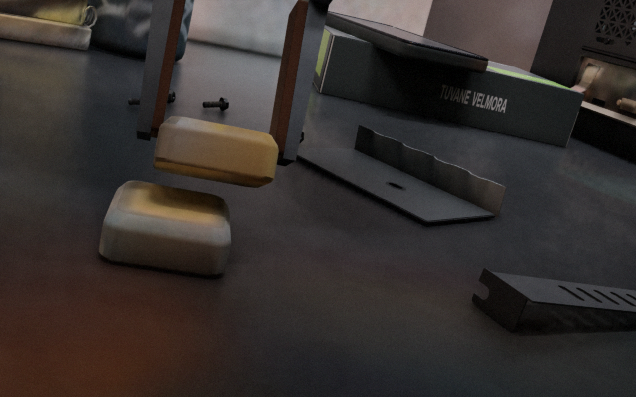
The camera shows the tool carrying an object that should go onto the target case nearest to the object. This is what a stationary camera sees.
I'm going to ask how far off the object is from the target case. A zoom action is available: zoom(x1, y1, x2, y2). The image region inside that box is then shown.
zoom(90, 30, 390, 330)
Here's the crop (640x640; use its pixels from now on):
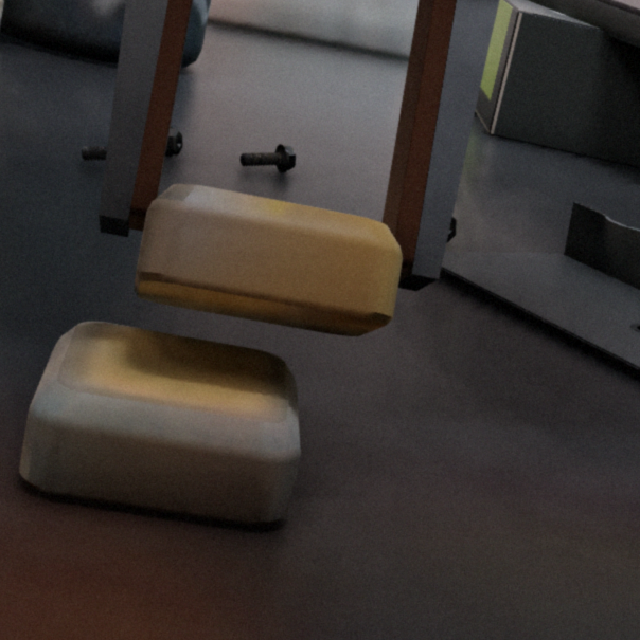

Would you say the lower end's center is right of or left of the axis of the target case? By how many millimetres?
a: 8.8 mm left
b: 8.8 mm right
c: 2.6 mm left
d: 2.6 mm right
b

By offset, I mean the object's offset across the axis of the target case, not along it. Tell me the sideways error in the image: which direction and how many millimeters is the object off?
Right, 8.8 mm

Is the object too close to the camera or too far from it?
Too far

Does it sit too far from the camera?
Yes.

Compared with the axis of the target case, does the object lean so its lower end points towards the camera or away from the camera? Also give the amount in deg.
22.0° towards

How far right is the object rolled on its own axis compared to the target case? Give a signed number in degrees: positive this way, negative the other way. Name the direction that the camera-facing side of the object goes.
1.4

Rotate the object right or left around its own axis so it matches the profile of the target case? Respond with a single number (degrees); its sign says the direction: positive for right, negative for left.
-1.4

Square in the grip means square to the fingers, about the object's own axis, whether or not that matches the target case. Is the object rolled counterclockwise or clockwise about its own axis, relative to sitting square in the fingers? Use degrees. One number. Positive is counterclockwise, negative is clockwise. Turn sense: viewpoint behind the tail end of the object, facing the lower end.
0.4

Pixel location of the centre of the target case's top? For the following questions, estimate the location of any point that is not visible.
[178, 367]

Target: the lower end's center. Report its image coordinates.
[257, 310]

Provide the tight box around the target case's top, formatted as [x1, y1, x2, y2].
[46, 312, 292, 428]

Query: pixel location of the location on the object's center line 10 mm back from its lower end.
[269, 239]

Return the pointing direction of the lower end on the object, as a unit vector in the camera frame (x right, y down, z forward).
[-0.16, 0.98, -0.08]

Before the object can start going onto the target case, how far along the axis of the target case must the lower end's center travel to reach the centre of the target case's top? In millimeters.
6.8 mm

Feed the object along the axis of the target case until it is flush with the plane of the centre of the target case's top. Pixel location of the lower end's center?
[247, 357]

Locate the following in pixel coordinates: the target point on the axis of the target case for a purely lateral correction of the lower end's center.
[187, 318]

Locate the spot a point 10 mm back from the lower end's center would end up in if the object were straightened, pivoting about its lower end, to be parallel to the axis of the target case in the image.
[271, 241]
